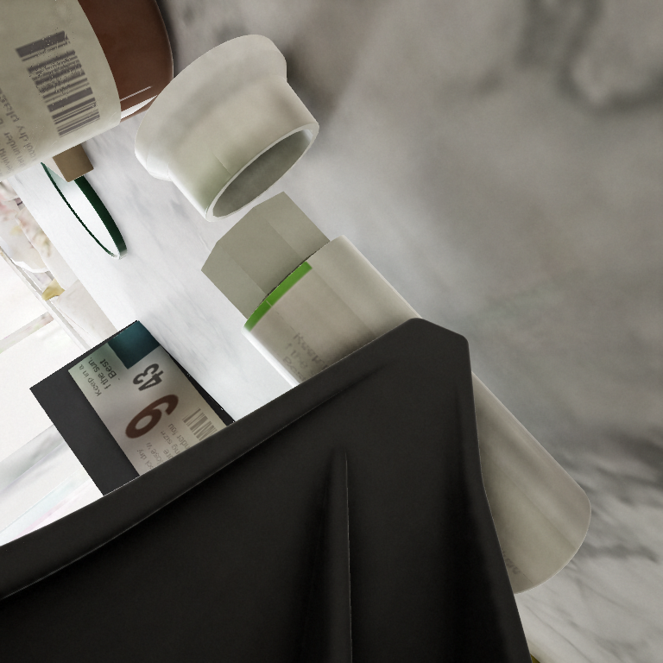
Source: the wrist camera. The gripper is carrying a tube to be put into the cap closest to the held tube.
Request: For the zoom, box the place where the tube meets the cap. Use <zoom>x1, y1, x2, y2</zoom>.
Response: <zoom>80, 100, 400, 420</zoom>
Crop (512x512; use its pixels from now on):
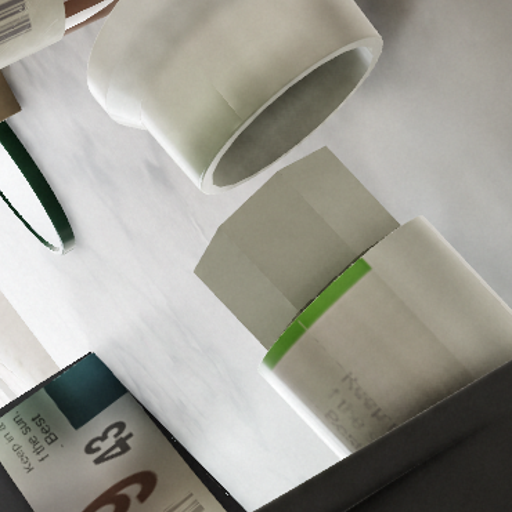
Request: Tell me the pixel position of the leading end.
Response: [265, 214]
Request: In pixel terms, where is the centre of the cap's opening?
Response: [293, 119]
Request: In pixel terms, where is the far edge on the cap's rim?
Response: [303, 139]
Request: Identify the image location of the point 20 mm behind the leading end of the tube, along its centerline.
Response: [373, 329]
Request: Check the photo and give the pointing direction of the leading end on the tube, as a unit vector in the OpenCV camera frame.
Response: [-0.68, -0.73, -0.01]
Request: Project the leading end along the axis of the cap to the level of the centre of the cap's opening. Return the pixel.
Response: [233, 175]
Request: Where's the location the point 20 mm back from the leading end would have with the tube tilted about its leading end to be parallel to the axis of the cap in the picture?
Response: [366, 336]
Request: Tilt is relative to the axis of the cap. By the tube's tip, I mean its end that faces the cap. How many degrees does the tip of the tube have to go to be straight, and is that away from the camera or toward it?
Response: 5°, toward the camera
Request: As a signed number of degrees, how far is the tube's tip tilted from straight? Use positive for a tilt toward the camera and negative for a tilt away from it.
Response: -5°
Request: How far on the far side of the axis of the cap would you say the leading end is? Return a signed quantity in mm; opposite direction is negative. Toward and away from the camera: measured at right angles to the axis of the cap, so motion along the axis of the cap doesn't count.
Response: 2.1
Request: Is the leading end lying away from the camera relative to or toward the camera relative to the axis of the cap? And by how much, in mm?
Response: 2.1 mm away
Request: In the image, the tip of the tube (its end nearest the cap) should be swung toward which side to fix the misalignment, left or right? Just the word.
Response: right
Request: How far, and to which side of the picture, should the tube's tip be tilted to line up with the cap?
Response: 4° to the right
